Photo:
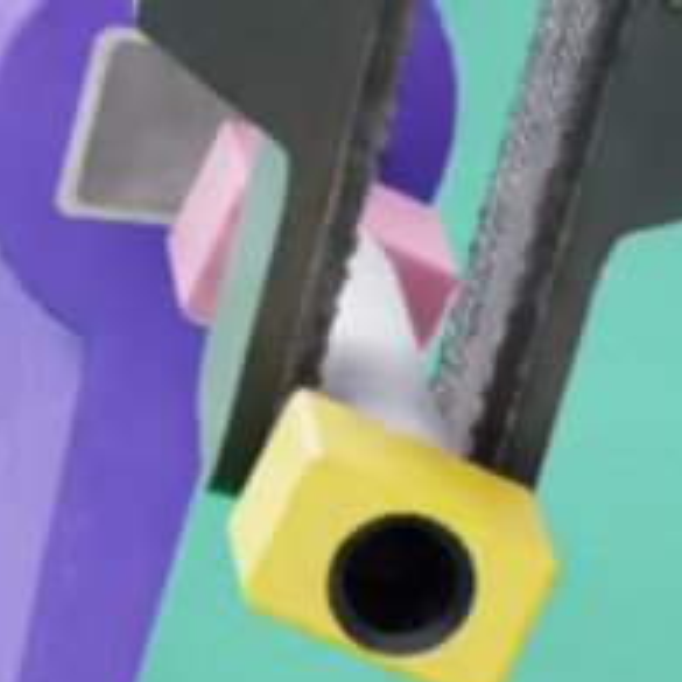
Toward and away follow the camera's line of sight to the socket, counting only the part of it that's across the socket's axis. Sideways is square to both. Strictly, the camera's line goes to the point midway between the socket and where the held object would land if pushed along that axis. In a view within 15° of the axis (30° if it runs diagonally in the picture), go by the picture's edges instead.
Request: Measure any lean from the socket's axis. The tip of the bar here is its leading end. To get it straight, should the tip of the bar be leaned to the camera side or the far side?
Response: Lean it 16.6° to the camera side.
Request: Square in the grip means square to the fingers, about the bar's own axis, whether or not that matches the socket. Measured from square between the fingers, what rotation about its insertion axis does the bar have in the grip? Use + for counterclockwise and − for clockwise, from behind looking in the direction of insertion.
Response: -11.7°
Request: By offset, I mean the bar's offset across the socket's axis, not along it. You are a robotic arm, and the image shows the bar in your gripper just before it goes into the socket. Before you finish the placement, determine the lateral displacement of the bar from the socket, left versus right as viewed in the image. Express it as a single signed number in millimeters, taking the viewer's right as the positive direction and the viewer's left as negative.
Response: +1 mm
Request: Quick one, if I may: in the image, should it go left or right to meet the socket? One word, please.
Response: left
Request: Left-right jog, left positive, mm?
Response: 1 mm
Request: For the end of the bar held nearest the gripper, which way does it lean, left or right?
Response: left
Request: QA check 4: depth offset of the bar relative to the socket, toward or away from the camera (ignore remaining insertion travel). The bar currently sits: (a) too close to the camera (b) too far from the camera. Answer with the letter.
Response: b
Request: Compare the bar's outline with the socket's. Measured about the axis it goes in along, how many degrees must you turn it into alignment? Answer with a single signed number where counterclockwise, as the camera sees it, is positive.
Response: +13.7 degrees
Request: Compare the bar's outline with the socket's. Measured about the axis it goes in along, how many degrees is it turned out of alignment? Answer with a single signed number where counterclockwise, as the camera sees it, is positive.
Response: -13.7 degrees
